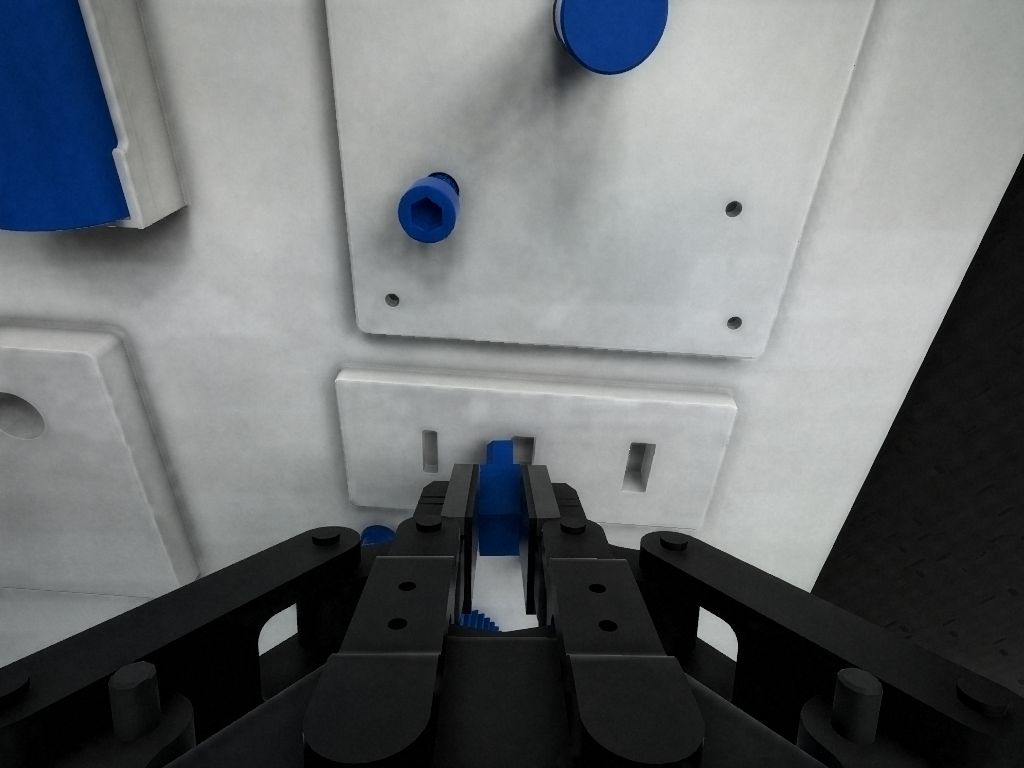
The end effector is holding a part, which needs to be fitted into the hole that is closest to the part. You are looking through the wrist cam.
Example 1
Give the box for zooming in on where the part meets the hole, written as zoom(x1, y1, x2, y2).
zoom(410, 380, 610, 580)
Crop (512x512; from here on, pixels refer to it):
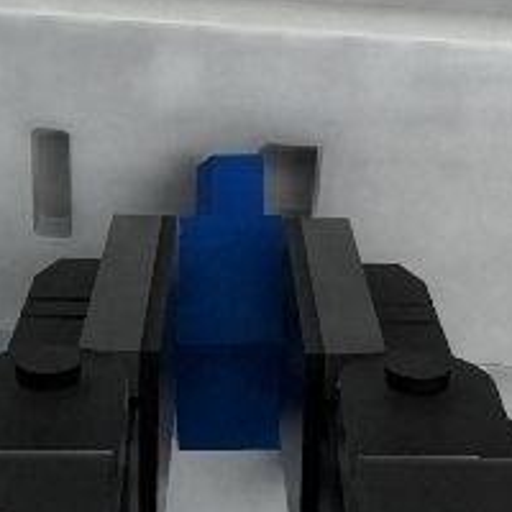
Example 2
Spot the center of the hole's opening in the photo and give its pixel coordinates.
(275, 206)
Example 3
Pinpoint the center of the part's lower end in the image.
(230, 199)
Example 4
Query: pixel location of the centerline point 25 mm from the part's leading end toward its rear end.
(229, 385)
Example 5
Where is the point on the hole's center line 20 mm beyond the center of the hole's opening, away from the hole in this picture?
(268, 323)
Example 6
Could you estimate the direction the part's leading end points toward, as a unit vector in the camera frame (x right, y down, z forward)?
[-0.01, -0.70, 0.71]
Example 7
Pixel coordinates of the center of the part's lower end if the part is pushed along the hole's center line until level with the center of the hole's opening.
(232, 184)
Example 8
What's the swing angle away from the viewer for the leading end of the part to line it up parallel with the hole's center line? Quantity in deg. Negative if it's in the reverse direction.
12.2
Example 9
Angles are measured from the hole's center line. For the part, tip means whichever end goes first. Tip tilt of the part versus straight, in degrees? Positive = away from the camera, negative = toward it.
-12.2°
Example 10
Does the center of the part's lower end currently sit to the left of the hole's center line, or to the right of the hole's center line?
Left
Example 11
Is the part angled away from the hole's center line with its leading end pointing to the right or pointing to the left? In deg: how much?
Left, 3.8°
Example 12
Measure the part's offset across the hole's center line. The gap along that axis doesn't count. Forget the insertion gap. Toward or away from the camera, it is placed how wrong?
Too much toward the camera
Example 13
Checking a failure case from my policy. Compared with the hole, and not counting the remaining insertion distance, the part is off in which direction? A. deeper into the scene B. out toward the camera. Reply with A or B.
B
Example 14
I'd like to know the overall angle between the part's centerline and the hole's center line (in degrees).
12.7°
